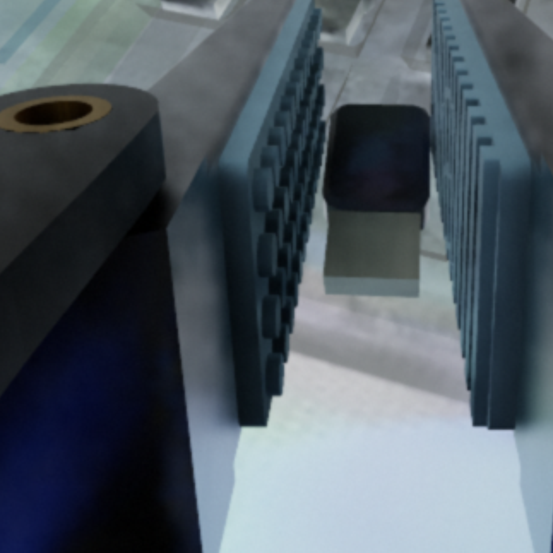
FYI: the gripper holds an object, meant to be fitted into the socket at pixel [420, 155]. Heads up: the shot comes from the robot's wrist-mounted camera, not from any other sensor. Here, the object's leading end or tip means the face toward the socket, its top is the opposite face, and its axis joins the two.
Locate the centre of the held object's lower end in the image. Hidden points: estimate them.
[377, 209]

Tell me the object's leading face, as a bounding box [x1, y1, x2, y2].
[325, 131, 429, 303]

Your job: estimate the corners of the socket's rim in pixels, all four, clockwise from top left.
[393, 70], [502, 92], [453, 256], [328, 225]

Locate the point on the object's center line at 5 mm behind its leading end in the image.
[376, 188]

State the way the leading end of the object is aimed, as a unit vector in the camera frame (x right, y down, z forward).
[0.04, 0.65, 0.76]

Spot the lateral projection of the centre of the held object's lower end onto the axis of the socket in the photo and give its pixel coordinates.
[421, 114]

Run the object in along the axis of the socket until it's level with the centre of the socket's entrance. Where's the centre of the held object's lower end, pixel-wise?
[379, 248]

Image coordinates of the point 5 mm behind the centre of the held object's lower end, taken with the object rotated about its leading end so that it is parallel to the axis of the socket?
[376, 188]

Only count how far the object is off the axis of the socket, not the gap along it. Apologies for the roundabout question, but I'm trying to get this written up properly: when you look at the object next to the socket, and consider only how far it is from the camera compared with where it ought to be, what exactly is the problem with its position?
It's too close to the camera

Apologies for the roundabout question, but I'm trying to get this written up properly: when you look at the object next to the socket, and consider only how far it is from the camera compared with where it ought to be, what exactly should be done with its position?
Move it farther from the camera

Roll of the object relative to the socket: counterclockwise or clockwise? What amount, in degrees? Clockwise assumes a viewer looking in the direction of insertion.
counterclockwise, 15°

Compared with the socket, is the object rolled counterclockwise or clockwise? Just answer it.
counterclockwise

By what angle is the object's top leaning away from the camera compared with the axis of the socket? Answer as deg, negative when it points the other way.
1

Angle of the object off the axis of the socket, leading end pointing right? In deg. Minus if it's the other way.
0

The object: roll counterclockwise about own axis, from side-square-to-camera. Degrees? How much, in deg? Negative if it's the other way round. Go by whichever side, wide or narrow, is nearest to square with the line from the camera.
-4
